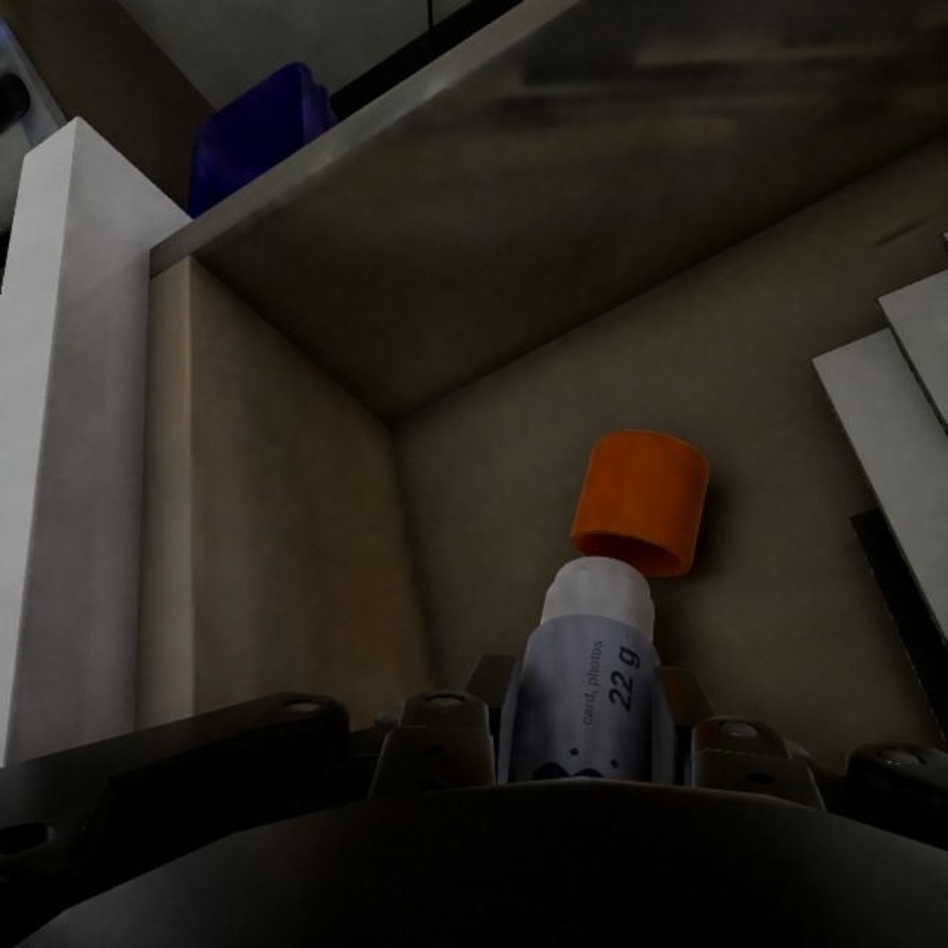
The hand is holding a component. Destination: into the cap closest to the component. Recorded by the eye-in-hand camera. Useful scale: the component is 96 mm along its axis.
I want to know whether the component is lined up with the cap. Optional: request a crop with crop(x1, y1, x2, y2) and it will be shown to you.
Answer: crop(390, 470, 810, 890)
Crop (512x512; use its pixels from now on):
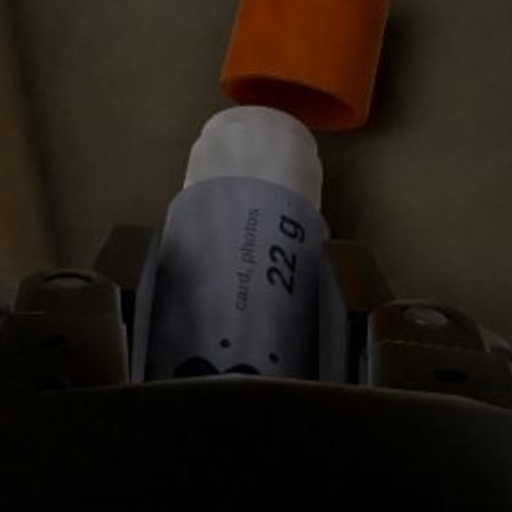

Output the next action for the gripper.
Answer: Tilt the component's tail end 4° left and 26° away from the camera, pivoting on its leading end. Shift the component 4.1 mm right. Then guide it straight in.
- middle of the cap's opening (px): (291,104)
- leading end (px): (258,146)
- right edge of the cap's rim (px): (358,120)
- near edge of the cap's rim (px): (297,83)
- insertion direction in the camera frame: [0.27, -0.90, 0.35]
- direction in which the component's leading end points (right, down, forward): [0.21, -0.65, 0.73]
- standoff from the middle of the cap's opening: 9.1 mm
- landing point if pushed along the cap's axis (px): (269,98)
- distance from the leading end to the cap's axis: 4.1 mm
